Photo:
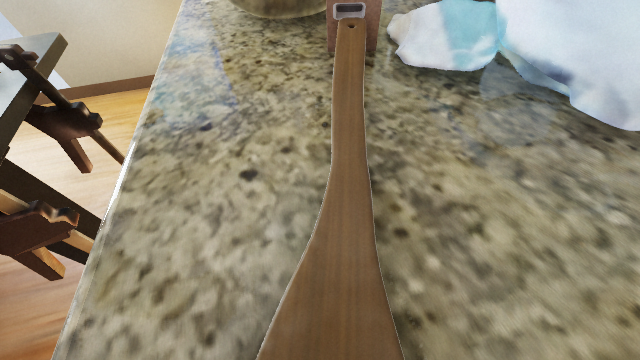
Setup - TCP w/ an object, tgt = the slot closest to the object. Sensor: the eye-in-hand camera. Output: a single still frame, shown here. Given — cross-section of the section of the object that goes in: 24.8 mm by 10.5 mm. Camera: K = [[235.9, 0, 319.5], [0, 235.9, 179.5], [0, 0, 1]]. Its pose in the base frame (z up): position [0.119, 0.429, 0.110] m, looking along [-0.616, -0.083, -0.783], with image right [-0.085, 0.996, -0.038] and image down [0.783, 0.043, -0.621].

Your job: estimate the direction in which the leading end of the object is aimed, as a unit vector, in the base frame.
[-1.00, 0.01, 0.08]

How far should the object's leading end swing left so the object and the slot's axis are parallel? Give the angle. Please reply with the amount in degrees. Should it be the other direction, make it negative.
1

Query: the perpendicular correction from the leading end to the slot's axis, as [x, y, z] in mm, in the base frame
[0.0, -3.2, 7.0]

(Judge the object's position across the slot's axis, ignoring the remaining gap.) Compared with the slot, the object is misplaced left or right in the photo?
Right

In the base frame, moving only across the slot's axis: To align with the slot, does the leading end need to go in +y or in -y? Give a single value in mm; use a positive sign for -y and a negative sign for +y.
3.2

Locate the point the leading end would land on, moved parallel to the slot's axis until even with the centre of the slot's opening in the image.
(352, 20)

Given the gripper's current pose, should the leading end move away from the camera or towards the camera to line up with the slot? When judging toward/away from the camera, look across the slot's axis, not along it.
towards

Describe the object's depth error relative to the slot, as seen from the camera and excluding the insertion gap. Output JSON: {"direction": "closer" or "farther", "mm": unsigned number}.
{"direction": "farther", "mm": 7.1}

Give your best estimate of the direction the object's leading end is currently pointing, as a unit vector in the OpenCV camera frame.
[0.09, -0.83, 0.55]

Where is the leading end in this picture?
(352, 22)

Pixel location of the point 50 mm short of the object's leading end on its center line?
(351, 51)

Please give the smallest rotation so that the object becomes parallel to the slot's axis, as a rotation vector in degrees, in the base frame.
[0, -4, 0]

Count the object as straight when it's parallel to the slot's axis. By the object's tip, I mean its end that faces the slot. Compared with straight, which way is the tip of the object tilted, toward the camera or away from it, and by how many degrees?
Toward the camera, 4°

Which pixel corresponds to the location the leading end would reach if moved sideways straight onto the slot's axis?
(349, 13)

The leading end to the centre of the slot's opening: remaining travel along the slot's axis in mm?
Unclear at this size: roughly 0 to 15 mm. A closer look would settle it.

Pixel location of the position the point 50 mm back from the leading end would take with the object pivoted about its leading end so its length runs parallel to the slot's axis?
(351, 45)

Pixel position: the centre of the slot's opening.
(349, 11)
